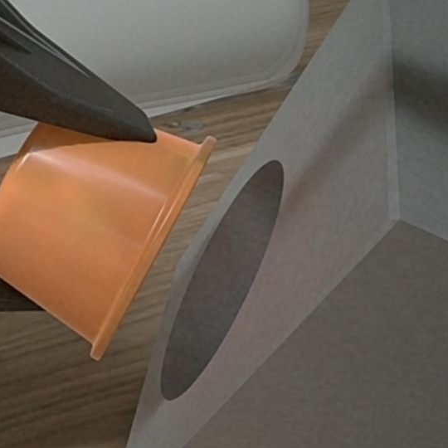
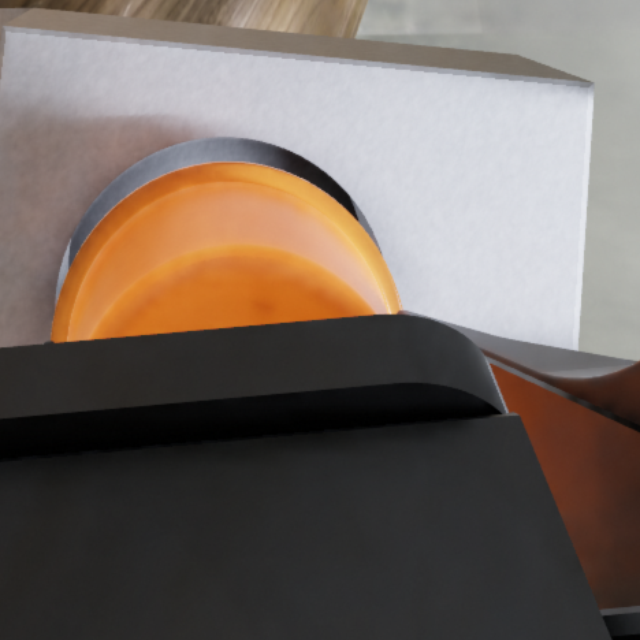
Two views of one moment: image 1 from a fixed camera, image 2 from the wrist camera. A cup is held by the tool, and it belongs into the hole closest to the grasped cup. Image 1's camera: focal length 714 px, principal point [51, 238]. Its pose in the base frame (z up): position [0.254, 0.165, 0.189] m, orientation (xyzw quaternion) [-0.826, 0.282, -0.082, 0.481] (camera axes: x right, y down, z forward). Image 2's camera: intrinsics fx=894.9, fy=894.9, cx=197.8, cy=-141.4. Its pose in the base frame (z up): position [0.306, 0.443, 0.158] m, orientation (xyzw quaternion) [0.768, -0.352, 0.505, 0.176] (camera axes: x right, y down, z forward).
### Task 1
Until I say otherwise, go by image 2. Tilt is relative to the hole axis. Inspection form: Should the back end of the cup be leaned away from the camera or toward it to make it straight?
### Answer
The back end should be leaned 7° away from the camera.

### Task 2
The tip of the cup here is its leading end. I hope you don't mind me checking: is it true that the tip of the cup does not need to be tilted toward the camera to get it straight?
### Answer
No
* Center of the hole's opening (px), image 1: [216, 279]
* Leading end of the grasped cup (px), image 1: [157, 251]
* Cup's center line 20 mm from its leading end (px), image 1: [87, 214]
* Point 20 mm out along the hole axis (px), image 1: [144, 246]
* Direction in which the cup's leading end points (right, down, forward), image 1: [0.87, 0.47, -0.12]
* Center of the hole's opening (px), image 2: [223, 308]
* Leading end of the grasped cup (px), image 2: [229, 346]
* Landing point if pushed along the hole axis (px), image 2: [223, 307]
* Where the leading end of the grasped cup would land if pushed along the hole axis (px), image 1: [217, 278]

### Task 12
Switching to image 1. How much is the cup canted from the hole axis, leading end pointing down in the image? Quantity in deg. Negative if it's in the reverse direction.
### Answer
+4

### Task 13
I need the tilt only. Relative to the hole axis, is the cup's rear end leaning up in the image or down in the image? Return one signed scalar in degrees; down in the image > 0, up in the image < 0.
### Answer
-4
